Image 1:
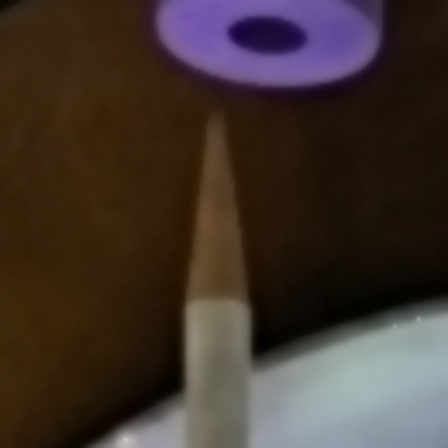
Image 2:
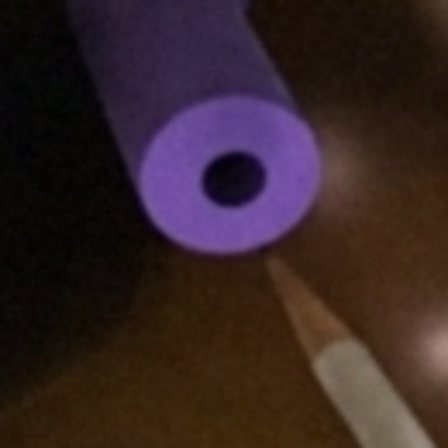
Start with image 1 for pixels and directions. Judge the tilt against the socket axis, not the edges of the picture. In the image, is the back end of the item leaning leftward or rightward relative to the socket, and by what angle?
Rightward, 5°
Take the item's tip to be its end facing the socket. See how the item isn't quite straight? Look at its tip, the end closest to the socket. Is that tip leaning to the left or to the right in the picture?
Left
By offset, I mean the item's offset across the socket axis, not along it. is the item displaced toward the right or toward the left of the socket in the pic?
toward the left
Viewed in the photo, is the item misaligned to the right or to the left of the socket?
Left
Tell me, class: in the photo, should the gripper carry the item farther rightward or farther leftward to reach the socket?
It should carry it farther rightward.
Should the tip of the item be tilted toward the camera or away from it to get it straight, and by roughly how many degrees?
Away from the camera, 3°
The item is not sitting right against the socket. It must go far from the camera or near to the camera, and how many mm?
Near to the camera, by 4.3 mm.
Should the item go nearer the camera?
Yes
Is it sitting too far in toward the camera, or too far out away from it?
Too far out away from it
